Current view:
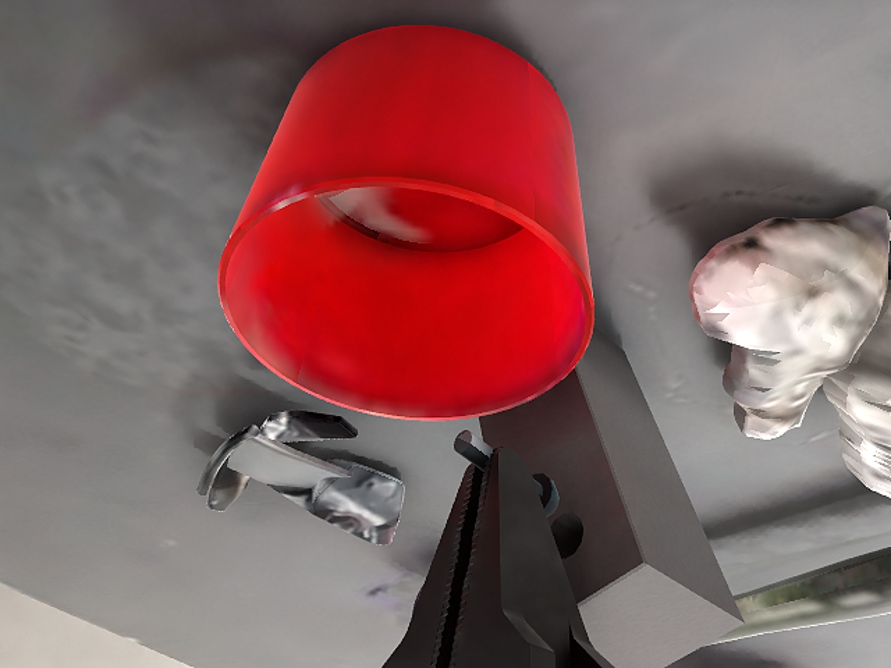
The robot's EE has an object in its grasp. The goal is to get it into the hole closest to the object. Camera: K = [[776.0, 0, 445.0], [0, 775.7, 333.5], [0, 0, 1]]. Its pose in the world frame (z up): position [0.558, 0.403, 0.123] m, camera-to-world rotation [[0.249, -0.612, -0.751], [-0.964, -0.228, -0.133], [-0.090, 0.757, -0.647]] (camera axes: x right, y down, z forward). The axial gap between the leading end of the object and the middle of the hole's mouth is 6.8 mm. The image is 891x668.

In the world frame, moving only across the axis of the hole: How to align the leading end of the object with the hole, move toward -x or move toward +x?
-x

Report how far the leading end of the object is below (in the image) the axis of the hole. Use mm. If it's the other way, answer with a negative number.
-3.1

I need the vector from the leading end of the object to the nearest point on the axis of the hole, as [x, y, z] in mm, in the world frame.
[-1.8, 1.0, 2.3]

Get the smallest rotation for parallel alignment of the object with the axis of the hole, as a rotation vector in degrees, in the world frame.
[2, -1, 3]

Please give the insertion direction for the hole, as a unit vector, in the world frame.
[-0.49, -0.87, 0.00]

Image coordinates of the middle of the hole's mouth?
(564, 535)

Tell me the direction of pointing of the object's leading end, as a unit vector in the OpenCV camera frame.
[0.68, 0.56, 0.48]

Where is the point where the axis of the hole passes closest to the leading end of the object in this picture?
(538, 520)

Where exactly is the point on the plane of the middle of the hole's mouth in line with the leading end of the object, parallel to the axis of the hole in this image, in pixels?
(574, 519)
